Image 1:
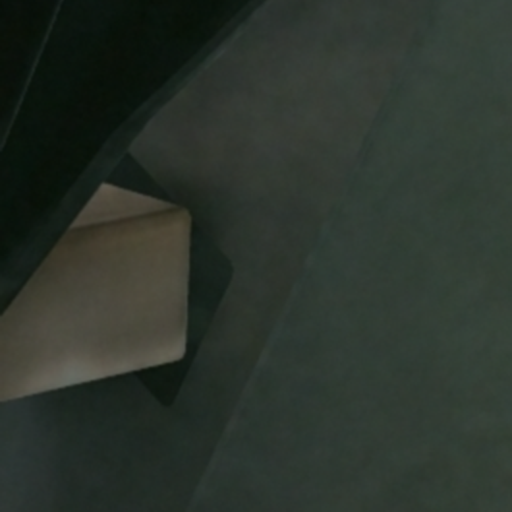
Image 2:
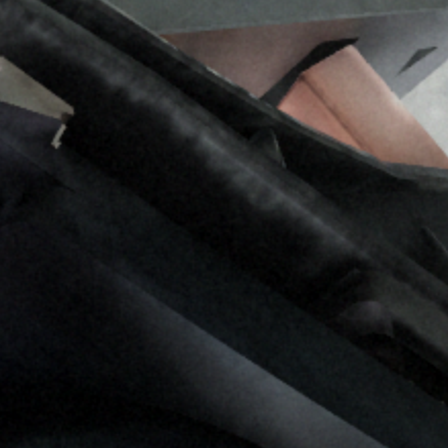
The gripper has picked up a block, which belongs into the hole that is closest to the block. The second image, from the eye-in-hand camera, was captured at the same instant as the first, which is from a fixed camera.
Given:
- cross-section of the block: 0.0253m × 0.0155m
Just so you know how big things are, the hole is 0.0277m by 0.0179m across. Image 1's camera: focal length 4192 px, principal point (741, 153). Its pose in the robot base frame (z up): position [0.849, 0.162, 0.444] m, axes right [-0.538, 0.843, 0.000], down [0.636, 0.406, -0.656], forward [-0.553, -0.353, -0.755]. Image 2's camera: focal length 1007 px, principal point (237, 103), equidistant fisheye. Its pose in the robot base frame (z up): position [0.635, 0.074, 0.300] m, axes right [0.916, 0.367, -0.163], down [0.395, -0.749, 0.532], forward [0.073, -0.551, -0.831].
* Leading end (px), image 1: (104, 256)
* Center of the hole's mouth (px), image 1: (123, 254)
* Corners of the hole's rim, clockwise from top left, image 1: (78, 99), (236, 267), (168, 412), (15, 242)
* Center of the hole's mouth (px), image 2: (296, 81)
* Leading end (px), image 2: (301, 89)
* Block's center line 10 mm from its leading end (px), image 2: (332, 126)
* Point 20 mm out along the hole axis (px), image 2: (351, 159)
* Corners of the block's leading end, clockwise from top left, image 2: (300, 71), (352, 41), (303, 105), (253, 135)
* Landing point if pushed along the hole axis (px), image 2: (296, 81)
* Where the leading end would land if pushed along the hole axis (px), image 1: (121, 255)
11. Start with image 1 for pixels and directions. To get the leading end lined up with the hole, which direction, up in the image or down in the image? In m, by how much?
0.000 m
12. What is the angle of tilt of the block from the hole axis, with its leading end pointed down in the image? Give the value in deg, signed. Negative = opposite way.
-5
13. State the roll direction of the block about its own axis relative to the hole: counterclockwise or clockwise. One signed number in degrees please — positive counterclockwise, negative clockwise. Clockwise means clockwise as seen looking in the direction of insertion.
25
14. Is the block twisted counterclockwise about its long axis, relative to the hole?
Yes
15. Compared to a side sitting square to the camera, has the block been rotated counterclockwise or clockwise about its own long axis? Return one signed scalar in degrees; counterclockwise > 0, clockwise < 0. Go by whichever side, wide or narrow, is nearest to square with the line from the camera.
-20
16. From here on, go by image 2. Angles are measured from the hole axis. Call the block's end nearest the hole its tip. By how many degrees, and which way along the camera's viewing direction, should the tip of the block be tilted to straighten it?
2° away from the camera
